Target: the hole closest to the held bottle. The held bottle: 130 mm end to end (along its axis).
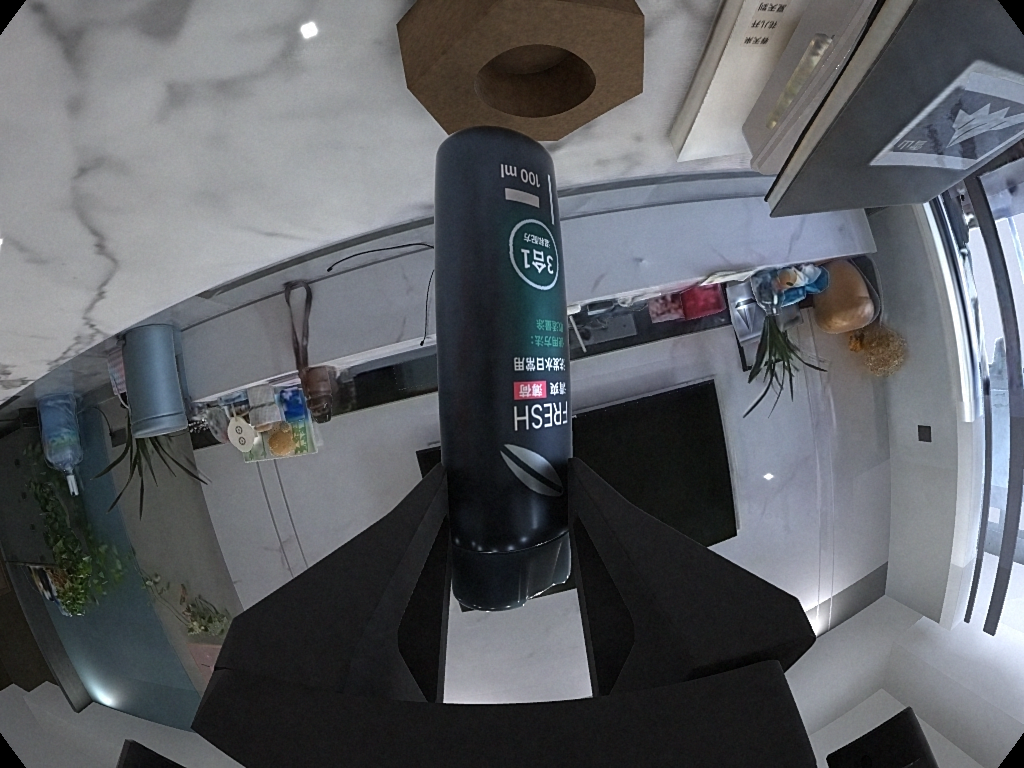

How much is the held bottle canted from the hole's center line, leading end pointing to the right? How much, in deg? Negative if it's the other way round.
10
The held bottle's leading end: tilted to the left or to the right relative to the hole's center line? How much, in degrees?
Right, 10°
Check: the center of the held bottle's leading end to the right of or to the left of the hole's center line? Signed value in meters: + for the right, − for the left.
-0.019
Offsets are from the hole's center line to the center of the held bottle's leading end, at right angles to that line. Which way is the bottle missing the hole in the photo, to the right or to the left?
It's missing it to the left.
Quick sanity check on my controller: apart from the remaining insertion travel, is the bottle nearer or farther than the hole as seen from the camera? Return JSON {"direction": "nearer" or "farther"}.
{"direction": "farther"}
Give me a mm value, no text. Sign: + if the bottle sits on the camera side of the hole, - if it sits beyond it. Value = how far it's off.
-1
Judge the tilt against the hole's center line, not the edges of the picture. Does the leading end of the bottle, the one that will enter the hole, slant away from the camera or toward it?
away
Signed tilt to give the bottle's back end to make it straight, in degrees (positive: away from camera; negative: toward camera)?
+2°
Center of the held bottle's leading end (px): (496, 150)
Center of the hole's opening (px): (538, 84)
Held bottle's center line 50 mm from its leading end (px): (502, 308)
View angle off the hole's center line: 52°
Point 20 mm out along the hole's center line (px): (554, 132)
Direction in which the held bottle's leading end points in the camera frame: [-0.04, -1.00, 0.00]
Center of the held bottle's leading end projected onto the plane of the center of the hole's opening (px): (482, 102)
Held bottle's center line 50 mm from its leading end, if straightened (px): (535, 304)
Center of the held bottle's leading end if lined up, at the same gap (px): (554, 132)
